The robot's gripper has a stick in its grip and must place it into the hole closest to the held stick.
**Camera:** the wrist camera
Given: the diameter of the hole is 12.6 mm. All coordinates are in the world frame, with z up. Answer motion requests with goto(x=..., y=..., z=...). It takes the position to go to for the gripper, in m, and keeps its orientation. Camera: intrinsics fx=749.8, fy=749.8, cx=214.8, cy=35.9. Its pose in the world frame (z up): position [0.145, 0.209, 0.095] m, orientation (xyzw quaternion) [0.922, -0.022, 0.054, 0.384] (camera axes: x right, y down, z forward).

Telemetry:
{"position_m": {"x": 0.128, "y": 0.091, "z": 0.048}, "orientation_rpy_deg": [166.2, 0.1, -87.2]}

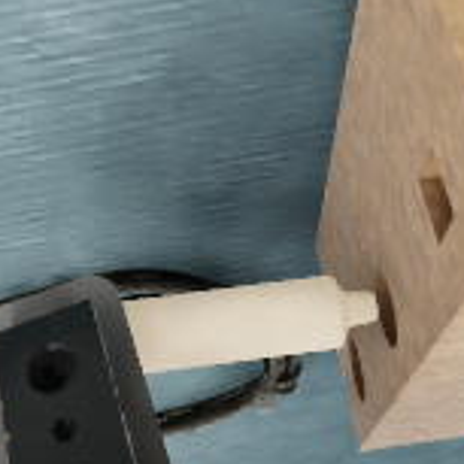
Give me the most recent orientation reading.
[166.2, 0.1, -87.2]

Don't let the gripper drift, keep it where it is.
goto(x=0.128, y=0.091, z=0.048)
